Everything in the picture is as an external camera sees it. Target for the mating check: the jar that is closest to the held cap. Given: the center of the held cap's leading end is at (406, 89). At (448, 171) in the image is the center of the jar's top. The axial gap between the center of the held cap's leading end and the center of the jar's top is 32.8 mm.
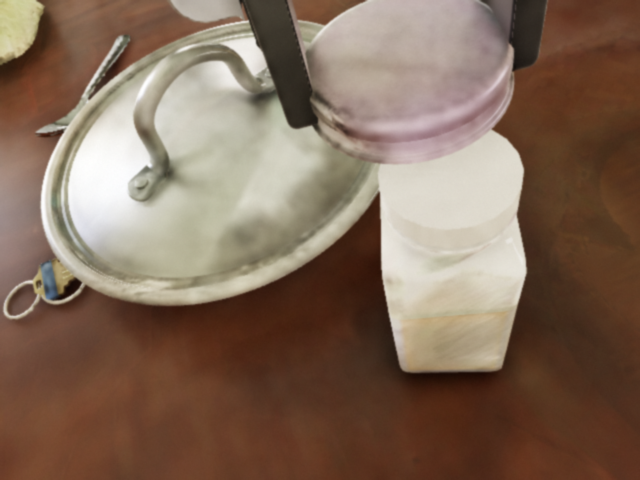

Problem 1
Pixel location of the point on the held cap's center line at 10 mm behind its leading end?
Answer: (402, 52)
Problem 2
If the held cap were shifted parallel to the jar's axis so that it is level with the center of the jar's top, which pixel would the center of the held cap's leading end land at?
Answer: (413, 184)
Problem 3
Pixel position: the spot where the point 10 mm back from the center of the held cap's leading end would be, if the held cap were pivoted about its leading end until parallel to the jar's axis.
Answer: (403, 51)
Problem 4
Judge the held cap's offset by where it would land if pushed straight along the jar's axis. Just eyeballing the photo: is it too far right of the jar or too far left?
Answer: It's too far left.
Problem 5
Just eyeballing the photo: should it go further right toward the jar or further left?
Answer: It should go further right.
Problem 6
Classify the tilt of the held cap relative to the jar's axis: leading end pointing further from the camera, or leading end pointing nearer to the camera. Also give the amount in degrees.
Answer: 1 degree further
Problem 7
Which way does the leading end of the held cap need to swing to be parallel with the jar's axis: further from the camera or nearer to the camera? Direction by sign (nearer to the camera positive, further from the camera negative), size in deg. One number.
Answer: +1
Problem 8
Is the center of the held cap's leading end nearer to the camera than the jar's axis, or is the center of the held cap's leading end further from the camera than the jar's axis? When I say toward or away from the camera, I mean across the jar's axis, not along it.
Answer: Nearer
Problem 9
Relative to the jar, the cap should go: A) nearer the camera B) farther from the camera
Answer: B
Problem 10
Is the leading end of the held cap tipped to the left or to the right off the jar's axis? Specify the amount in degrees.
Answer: 1 degree right
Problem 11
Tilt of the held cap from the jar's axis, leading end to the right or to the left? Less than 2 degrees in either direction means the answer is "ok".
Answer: ok
